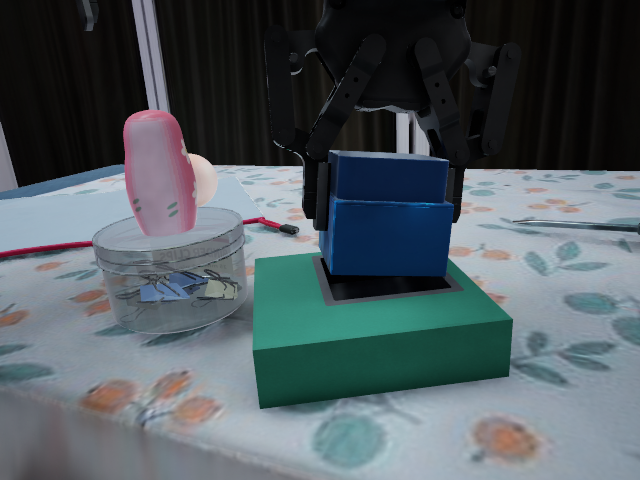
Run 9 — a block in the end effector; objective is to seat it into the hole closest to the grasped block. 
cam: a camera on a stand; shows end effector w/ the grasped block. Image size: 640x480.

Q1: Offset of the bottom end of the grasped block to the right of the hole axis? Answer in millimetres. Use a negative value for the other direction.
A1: -1.7
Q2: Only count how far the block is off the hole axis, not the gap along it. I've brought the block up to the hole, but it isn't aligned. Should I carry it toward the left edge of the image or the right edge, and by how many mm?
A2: The right edge, 1.7 mm
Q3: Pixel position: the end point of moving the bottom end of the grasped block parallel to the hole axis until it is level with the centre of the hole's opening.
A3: [376, 270]
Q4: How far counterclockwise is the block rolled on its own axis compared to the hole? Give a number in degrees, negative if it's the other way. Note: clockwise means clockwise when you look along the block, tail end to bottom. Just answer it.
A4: -0.5
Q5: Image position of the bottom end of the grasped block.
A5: [376, 259]
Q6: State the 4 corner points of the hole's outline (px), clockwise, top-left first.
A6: [319, 258], [415, 248], [452, 287], [334, 301]
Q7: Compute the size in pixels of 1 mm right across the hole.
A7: 1.7
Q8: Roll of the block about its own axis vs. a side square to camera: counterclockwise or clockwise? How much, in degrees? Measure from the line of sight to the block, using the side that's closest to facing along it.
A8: 13.9° counterclockwise
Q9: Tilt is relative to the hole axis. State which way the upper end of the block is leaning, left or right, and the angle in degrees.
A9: Right, 5.9 degrees
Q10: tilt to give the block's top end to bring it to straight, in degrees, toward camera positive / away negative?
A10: +6.3°
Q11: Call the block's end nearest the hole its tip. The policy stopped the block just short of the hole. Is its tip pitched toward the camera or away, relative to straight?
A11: Its tip is pitched toward the camera.
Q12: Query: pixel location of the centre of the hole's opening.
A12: [379, 271]
